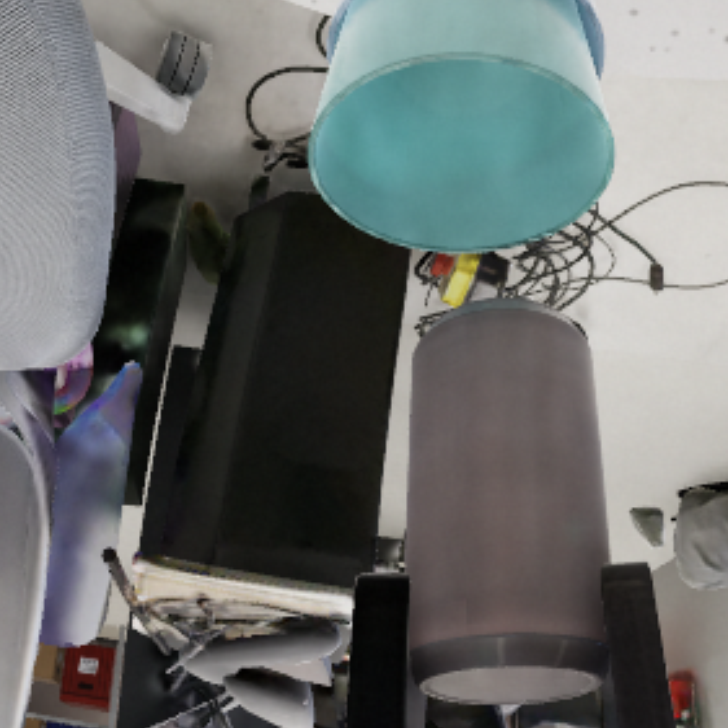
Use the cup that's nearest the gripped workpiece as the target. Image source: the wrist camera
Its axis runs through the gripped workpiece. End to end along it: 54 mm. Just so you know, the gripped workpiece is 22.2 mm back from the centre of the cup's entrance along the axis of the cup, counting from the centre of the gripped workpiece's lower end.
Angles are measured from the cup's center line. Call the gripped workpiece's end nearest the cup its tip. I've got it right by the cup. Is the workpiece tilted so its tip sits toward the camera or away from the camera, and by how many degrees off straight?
Tip away from the camera, 5°

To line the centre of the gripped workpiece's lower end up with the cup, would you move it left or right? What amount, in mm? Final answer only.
left, 6.0 mm

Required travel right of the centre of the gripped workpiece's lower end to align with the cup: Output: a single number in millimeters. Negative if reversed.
-6.0

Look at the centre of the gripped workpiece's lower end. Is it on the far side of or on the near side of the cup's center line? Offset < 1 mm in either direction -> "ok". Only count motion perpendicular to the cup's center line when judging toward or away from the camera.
far side

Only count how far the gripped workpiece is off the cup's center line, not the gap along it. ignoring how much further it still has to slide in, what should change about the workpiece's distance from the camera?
make it closer
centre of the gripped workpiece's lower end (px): [501, 343]
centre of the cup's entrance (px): [461, 166]
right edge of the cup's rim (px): [607, 165]
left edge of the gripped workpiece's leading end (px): [421, 344]
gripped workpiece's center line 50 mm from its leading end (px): [509, 659]
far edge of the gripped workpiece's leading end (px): [500, 385]
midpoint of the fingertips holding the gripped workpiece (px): [507, 592]
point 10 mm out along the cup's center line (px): [461, 216]
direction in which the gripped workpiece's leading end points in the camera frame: [0.01, -0.79, 0.62]
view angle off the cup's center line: 49°
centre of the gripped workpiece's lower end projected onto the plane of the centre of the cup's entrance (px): [499, 229]
